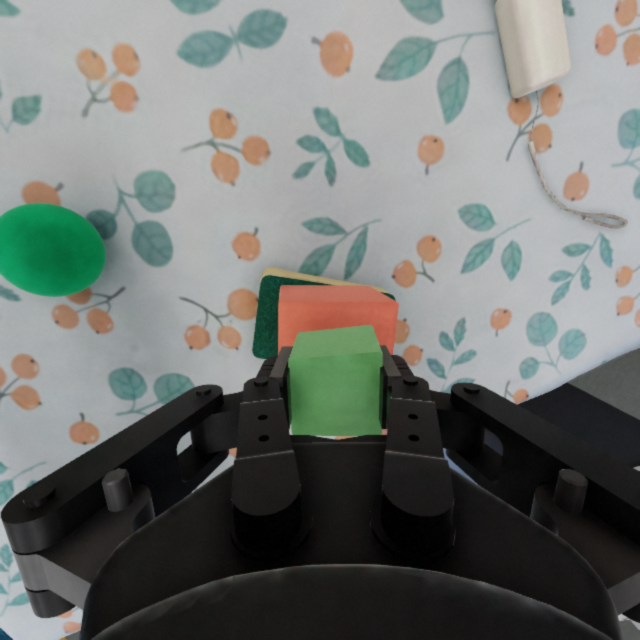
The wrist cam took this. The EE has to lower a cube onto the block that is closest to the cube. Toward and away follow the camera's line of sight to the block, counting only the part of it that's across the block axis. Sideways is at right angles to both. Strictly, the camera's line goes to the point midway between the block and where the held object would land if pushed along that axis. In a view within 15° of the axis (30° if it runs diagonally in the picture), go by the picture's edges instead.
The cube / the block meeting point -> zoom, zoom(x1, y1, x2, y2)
zoom(210, 230, 440, 460)
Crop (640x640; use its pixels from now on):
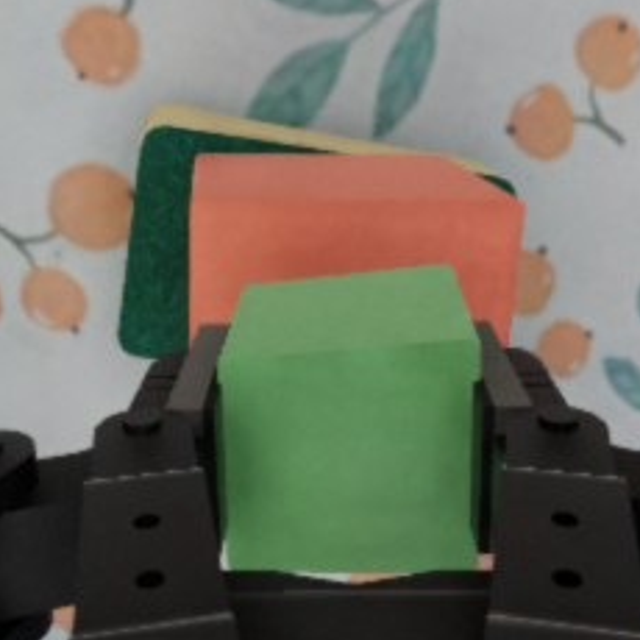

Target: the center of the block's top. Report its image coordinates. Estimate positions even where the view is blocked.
(353, 363)

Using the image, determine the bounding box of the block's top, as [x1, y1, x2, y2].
[186, 195, 527, 518]

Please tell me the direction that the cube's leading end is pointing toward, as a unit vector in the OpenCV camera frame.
[0.02, -0.23, 0.97]

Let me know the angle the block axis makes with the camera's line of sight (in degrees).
23 degrees

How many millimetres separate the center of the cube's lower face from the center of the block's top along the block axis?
25.0 mm

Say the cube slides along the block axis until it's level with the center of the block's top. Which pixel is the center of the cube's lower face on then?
(330, 320)

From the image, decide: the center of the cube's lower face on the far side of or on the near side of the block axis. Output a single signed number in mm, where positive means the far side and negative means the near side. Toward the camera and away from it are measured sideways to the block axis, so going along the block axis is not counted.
-10.8

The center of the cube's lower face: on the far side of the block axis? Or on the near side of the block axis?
Near side

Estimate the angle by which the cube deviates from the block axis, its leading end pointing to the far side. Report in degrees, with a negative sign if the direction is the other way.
+3

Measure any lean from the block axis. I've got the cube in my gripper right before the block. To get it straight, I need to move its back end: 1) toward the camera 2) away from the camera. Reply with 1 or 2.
2

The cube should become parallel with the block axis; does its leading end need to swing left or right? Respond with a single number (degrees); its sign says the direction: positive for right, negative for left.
-6

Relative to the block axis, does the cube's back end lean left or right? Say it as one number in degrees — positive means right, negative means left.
-6

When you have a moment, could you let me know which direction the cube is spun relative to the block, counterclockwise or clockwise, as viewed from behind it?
Counterclockwise

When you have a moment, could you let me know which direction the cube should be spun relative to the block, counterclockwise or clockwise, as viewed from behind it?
Clockwise

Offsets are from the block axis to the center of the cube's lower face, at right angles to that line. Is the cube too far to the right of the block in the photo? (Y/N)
N
